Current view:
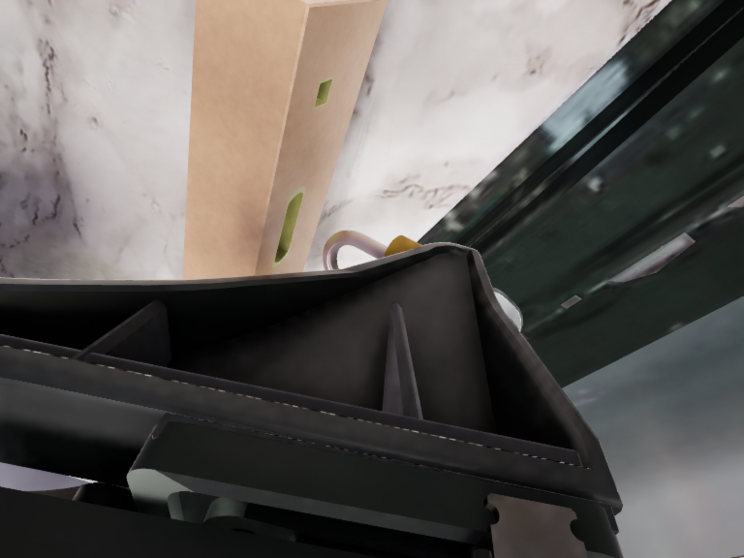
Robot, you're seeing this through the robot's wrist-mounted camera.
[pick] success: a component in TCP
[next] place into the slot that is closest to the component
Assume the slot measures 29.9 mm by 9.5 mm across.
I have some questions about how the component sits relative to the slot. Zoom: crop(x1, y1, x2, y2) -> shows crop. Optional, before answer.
crop(260, 170, 380, 290)
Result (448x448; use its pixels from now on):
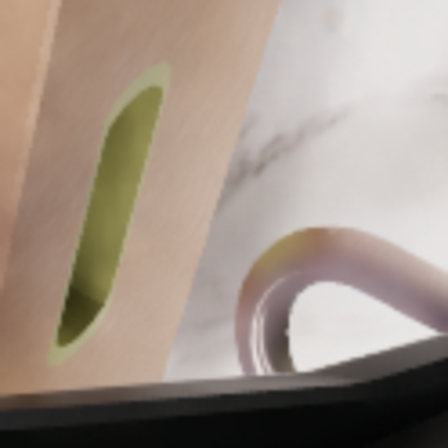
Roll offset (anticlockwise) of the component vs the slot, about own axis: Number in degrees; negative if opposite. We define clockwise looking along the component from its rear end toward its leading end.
-3
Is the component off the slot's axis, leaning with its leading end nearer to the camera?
no
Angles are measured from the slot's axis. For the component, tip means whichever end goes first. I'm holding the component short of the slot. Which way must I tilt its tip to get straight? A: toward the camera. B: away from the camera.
A
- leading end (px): (241, 299)
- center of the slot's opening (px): (107, 222)
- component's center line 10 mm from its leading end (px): (328, 348)
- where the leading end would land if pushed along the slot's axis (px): (108, 221)
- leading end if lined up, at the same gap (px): (240, 300)
